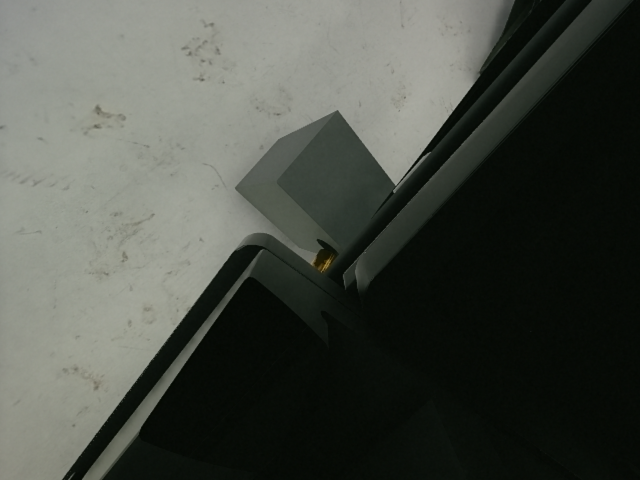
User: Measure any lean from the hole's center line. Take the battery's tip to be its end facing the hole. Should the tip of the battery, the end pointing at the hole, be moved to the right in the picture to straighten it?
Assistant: Yes

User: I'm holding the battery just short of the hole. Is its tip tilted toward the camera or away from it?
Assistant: Away from the camera.

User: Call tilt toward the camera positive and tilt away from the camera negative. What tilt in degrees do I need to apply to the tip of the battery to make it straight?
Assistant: +14.0°

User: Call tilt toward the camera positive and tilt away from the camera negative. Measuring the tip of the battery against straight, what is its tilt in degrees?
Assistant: -14.0°

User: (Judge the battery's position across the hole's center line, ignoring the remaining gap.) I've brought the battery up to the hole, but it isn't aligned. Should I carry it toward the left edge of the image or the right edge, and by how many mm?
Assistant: The left edge, 3 mm

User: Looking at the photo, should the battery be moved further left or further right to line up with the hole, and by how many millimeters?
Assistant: Further left, 3 mm

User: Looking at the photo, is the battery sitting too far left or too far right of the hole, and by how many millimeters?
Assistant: Too far right, 3 mm
